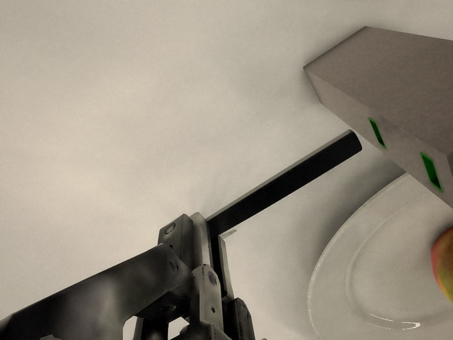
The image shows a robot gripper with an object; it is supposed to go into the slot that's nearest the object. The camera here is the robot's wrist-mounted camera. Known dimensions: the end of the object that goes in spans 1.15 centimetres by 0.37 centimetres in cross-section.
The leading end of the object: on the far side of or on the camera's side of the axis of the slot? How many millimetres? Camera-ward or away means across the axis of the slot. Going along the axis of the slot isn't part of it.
1.6 mm to the far side
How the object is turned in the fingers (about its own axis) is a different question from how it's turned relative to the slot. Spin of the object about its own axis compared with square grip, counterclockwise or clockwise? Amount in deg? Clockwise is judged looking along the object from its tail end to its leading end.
0.2 degrees clockwise
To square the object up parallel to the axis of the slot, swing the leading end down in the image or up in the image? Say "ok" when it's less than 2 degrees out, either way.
ok
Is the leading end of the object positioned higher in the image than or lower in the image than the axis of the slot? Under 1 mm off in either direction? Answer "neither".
Higher
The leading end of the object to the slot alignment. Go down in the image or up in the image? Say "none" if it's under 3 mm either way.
none
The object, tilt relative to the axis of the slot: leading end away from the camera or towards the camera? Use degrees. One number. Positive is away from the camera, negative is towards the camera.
-1.6
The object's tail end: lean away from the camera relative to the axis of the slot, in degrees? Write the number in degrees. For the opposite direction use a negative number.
1.6
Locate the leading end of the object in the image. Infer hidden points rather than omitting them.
[357, 138]
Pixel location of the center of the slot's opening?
[377, 133]
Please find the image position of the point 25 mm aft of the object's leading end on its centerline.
[305, 169]
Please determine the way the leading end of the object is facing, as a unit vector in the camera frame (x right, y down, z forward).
[0.83, -0.52, -0.21]
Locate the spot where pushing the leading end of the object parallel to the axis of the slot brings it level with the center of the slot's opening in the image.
[373, 129]
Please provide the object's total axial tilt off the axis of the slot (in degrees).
1.7
